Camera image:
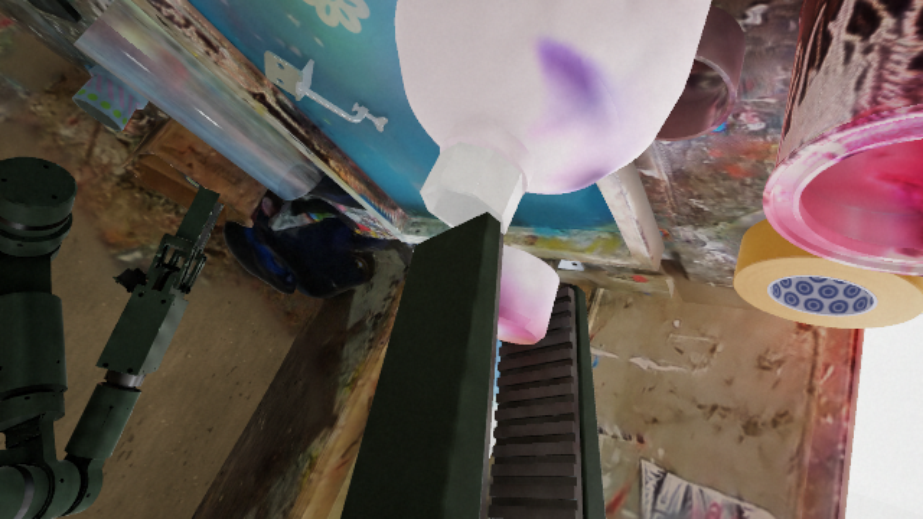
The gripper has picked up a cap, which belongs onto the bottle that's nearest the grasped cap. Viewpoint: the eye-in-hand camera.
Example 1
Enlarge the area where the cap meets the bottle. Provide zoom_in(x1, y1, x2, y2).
zoom_in(360, 90, 640, 370)
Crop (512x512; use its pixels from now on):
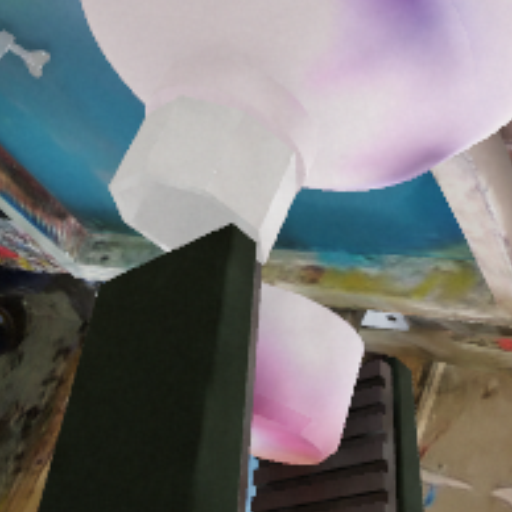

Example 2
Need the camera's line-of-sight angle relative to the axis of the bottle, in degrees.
65°

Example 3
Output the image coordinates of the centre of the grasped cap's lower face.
(270, 325)

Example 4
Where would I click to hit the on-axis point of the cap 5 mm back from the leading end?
(259, 357)

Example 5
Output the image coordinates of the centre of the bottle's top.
(186, 225)

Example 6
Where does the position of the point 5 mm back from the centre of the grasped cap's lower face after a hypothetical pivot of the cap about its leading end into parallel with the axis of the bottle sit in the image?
(256, 356)

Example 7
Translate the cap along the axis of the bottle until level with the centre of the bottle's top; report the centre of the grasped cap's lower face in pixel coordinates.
(280, 299)

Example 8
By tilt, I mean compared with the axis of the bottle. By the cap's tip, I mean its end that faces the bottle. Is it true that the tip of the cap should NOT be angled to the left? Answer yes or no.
yes

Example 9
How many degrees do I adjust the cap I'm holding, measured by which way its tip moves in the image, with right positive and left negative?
5°

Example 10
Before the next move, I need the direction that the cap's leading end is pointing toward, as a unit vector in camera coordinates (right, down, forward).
[0.32, -0.88, 0.34]

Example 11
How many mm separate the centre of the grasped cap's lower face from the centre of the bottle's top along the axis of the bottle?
4.2 mm

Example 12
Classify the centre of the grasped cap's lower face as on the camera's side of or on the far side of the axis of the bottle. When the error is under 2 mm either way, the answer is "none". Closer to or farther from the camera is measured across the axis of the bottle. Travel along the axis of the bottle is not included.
Far side
